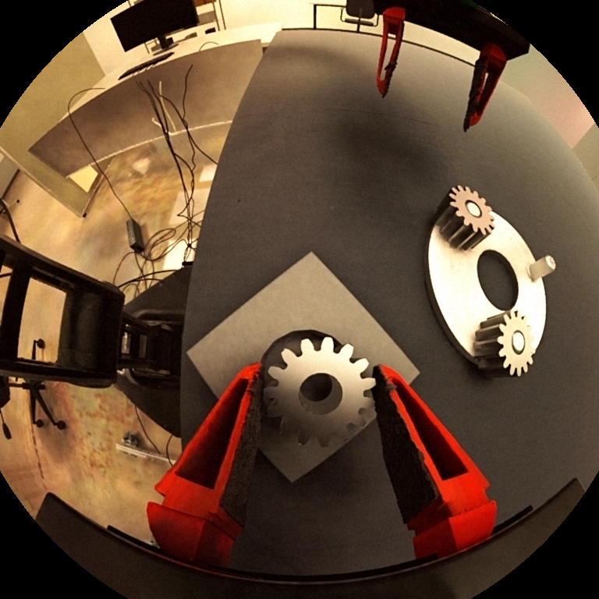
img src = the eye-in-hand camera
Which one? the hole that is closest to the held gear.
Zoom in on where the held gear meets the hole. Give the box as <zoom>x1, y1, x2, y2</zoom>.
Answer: <zoom>200, 300, 410, 510</zoom>
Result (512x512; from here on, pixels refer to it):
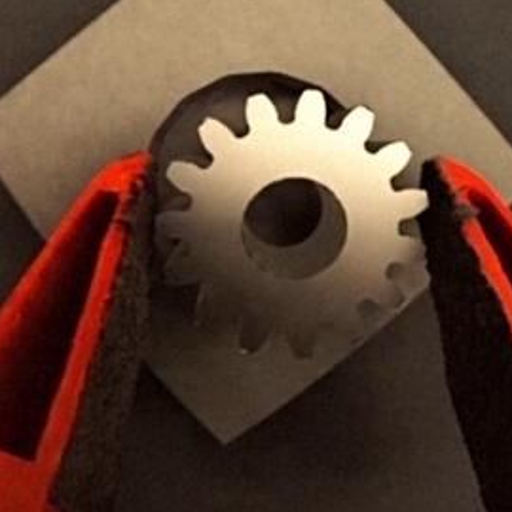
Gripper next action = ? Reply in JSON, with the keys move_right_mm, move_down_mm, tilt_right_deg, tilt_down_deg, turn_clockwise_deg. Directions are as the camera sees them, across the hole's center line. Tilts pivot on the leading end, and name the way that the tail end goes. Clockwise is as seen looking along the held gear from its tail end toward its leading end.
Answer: {"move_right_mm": -4.3, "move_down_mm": -3.4, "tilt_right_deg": -1, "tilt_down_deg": -2, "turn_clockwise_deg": 0}
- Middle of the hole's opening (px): x=260, y=190
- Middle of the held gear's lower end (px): x=282, y=208
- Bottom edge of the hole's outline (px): x=259, y=306
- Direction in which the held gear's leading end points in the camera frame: [0.00, 0.24, 0.97]
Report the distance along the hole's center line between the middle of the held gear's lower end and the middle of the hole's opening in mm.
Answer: Unclear when looking along the axis: probably 0 to 5 mm. A look from the side would help.
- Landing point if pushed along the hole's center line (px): x=282, y=207
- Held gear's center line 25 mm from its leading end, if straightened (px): x=290, y=223
